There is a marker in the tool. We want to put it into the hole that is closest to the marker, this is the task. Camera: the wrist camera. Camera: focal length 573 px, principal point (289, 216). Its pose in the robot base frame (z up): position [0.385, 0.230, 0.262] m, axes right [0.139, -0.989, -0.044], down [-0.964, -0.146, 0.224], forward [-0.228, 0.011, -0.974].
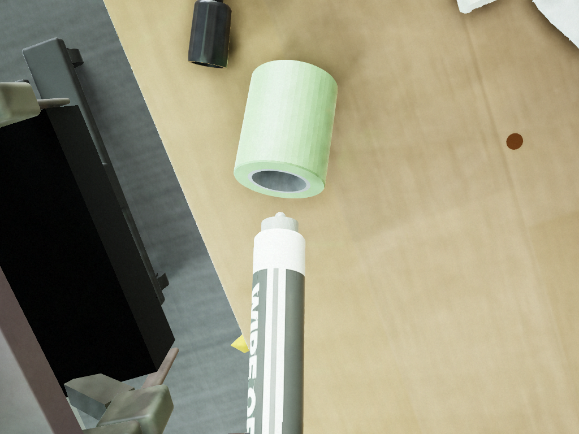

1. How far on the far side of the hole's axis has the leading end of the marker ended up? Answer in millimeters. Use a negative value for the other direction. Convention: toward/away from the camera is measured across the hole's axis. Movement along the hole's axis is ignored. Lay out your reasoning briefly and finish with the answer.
Leading end at (280, 212), hole at (279, 181)
Gap along the axis ≈ 13.8 mm
Pushed straight in, it lands at (286, 176)
Its miss has a component of 5.9 px to the near side
Scale that way ≈ 1.02 px/mm
Offset = 5.9 / 1.02 = 5.8 mm
=> -5.8
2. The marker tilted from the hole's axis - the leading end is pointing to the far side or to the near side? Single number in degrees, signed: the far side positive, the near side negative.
6
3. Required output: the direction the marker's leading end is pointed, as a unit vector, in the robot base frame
[0.79, 0.12, -0.59]
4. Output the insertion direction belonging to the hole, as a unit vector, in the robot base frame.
[0.85, 0.00, -0.52]
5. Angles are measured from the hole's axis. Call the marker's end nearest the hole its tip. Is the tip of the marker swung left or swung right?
It's swung left.
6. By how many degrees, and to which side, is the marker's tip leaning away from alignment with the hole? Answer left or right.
7 degrees, left
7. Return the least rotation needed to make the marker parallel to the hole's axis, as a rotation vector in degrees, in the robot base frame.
[-4, -5, -6]
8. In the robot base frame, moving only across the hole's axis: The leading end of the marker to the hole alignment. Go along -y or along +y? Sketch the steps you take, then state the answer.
Move right ≈ -2.3 mm, along [-0.02, -1.00, -0.03]
Move to the far side ≈ 5.8 mm, along [-0.52, 0.03, -0.85]
y: -2.3 × -1.0 + 5.8 × 0.03 = 2.5 mm
=> +y
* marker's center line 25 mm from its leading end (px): (278, 280)
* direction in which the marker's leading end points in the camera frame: [0.02, -0.92, 0.40]
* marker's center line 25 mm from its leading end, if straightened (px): (269, 281)
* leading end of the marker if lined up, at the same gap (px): (273, 216)
